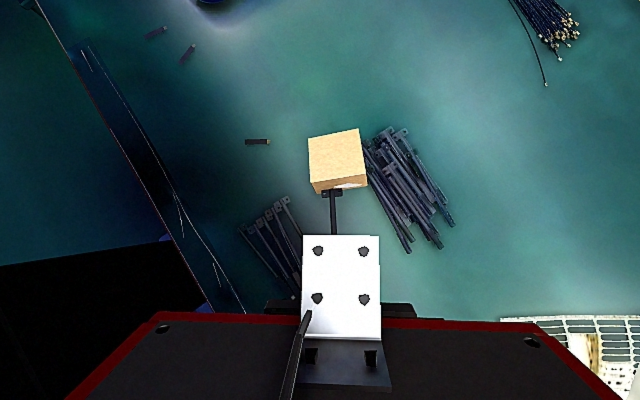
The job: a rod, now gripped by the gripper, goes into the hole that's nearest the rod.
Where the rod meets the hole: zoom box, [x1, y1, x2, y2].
[290, 150, 390, 250]
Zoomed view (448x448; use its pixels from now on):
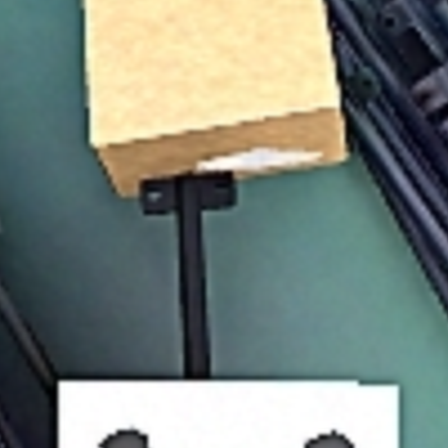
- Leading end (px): [186, 175]
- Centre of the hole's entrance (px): [259, 159]
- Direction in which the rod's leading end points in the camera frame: [-0.02, -0.88, 0.48]
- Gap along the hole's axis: 0.12 cm
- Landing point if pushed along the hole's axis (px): [186, 170]

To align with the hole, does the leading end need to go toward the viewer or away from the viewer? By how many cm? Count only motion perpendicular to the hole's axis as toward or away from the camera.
Toward, 0.11 cm

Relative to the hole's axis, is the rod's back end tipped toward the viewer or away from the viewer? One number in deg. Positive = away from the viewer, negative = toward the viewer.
-1

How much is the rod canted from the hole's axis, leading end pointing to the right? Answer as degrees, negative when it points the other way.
2

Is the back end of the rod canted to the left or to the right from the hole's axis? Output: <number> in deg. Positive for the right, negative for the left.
-2
